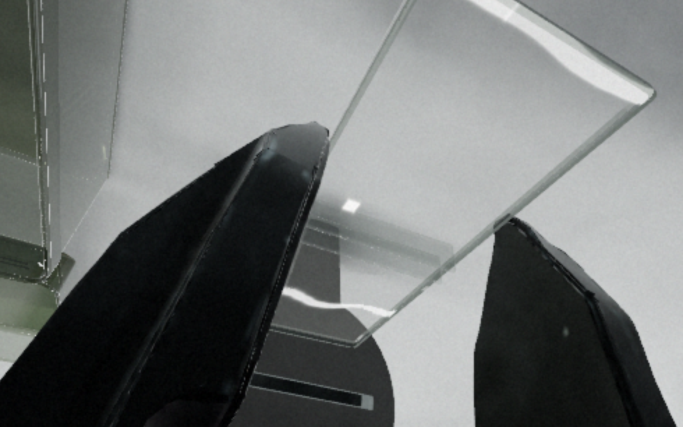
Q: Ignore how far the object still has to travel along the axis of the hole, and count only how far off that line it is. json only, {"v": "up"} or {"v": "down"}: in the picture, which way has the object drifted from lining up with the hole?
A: {"v": "up"}
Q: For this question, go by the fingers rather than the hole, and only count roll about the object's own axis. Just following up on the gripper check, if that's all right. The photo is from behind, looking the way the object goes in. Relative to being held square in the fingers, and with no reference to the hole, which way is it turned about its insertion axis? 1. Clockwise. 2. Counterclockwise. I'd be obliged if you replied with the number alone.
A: 2
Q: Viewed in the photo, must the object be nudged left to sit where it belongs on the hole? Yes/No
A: No
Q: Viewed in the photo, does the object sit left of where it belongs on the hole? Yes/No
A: Yes
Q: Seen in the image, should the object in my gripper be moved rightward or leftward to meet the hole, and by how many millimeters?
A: Rightward, 6.5 mm
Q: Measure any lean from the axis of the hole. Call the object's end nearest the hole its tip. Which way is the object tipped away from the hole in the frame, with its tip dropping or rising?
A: rising
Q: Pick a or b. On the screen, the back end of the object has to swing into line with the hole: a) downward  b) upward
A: b
